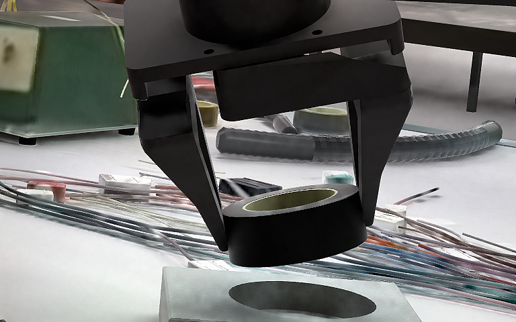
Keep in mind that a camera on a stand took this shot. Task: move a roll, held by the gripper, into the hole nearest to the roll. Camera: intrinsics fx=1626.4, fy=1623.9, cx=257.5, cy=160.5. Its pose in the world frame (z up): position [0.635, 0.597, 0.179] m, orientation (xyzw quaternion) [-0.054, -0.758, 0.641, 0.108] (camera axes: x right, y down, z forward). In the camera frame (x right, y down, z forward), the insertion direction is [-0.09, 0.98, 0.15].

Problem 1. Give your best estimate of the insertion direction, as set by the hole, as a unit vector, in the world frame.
[0.00, 0.00, -1.00]
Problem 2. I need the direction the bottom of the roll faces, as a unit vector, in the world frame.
[-0.26, 0.07, -0.96]
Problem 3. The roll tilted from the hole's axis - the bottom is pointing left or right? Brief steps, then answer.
Bottom at [298, 249]
20 mm back along its center line: [290, 201]
If it were straight, that would be at [303, 201]
The difference has a component of 13.0 px left
At about 2.46 px/mm, that's 13.0 / 2.46 = 5.3 mm
Its top leans asin(5.3 / 20) = 15° that way, so its bottom points right
Final answer: right
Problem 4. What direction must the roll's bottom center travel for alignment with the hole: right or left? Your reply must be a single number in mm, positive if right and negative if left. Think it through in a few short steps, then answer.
Bottom at [298, 249], hole at [302, 299]
Gap along the axis ≈ 20.7 mm
Pushed straight in, it lands at [293, 298]
Its miss has a component of 8.7 px left
Scale that way ≈ 2.43 px/mm
Offset = 8.7 / 2.43 = 3.6 mm
Final answer: 3.6
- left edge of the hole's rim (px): [228, 291]
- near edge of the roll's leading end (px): [297, 264]
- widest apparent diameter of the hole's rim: 149 px
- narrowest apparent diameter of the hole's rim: 35 px
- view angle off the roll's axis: 79°
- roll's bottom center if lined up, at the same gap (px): [307, 250]
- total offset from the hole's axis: 3.6 mm
